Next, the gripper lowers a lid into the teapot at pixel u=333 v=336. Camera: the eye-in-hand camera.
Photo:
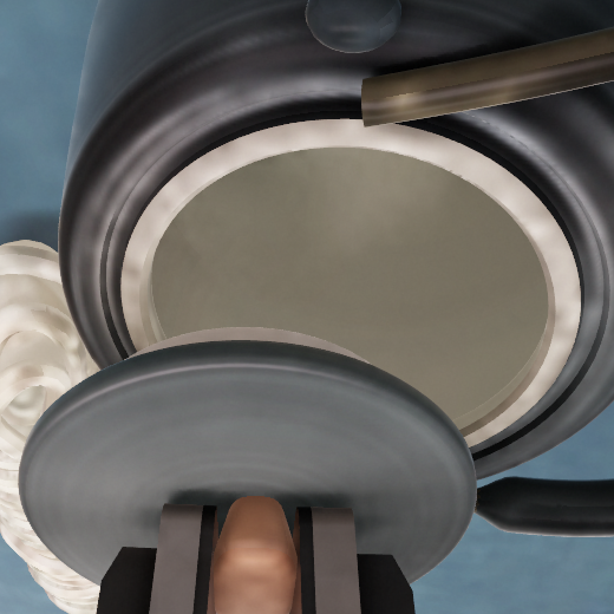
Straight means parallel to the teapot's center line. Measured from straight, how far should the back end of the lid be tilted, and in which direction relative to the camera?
2.4°, away from the camera
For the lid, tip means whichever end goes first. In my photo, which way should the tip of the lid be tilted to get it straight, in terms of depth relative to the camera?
Toward the camera
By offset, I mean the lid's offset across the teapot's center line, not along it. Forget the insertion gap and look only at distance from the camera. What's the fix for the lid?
Move it toward the camera.
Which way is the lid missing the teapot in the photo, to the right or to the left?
It's missing it to the left.
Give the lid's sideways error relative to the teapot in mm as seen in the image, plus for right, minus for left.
-9 mm
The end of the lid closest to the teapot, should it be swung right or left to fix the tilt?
It should be swung right.
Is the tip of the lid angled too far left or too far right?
Too far left
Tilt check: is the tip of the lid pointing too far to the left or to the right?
left
